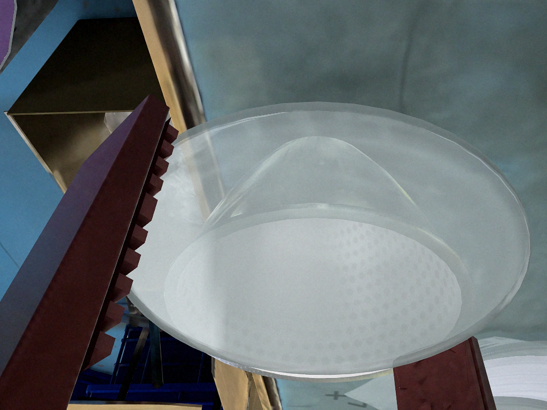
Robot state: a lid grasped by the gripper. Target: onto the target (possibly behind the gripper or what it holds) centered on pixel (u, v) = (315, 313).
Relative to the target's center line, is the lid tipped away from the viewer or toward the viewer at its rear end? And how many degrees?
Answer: 0°
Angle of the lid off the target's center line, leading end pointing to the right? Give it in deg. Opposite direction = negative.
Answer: 0
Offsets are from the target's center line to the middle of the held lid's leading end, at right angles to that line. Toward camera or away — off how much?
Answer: 24.8 mm toward the camera.
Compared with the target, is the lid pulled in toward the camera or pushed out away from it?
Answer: Pulled in
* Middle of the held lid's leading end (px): (312, 270)
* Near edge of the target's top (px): (316, 206)
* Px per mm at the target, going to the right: 4.0
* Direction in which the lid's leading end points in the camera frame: [0.06, -0.71, 0.70]
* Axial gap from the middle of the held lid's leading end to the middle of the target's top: 5.3 mm
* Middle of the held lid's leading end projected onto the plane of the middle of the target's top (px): (312, 250)
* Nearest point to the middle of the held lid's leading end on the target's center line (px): (315, 331)
